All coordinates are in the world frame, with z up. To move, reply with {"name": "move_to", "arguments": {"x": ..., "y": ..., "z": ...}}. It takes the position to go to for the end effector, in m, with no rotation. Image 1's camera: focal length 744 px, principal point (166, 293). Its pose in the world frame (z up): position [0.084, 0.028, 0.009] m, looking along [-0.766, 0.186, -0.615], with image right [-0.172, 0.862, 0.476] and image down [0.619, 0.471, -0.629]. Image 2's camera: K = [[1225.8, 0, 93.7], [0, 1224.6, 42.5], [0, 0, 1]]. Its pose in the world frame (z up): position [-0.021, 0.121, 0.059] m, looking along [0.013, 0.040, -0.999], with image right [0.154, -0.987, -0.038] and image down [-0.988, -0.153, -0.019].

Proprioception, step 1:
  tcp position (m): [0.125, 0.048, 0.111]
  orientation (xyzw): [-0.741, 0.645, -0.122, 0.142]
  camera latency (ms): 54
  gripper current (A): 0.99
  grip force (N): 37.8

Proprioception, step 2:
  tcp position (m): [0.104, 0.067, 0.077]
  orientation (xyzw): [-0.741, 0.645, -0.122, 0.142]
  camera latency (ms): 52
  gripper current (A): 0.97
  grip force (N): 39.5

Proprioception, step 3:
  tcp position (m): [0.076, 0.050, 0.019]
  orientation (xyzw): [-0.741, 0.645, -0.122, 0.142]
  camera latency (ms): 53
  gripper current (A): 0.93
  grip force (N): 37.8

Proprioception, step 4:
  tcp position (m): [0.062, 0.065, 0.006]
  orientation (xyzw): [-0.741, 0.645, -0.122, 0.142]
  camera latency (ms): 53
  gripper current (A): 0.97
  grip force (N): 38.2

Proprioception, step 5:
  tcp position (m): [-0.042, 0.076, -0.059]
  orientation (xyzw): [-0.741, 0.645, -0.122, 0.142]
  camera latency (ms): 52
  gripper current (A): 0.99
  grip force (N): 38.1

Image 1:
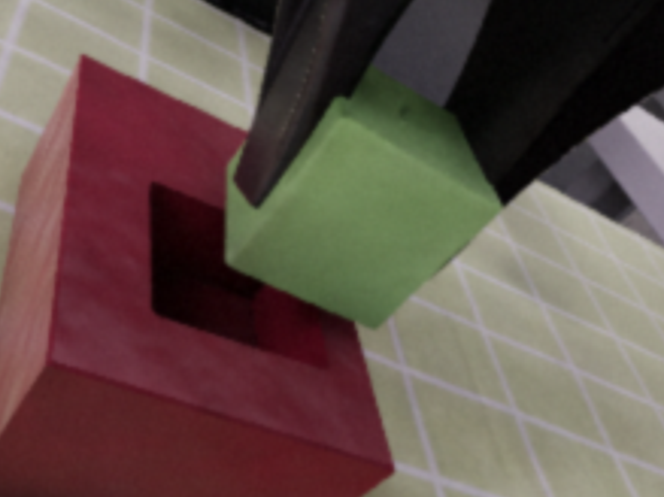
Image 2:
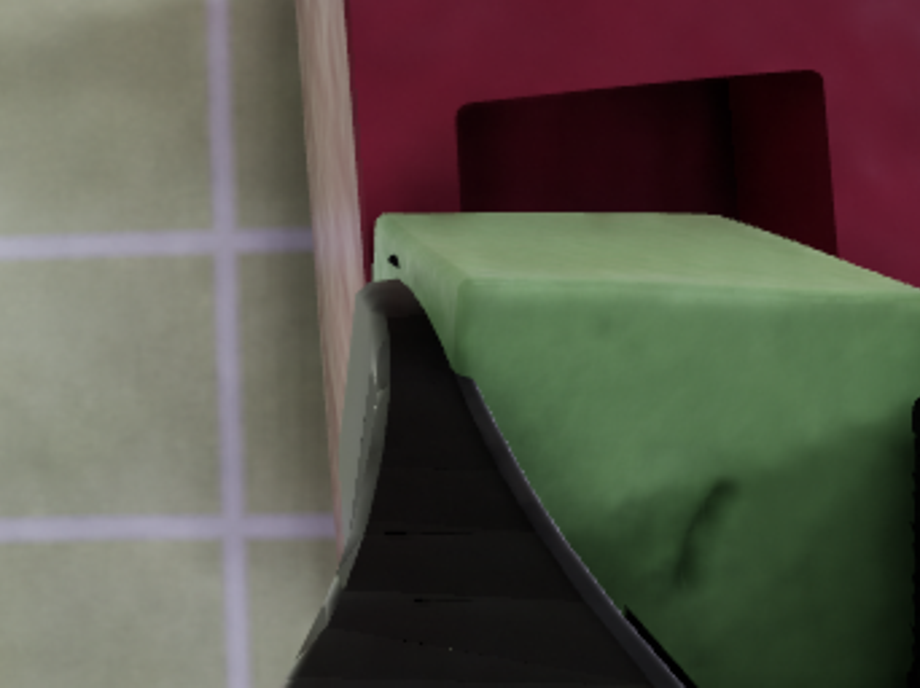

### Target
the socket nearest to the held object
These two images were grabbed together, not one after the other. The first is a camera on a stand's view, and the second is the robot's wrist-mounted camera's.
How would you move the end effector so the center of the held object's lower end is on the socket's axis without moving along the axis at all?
{"name": "move_to", "arguments": {"x": -0.029, "y": 0.065, "z": -0.059}}
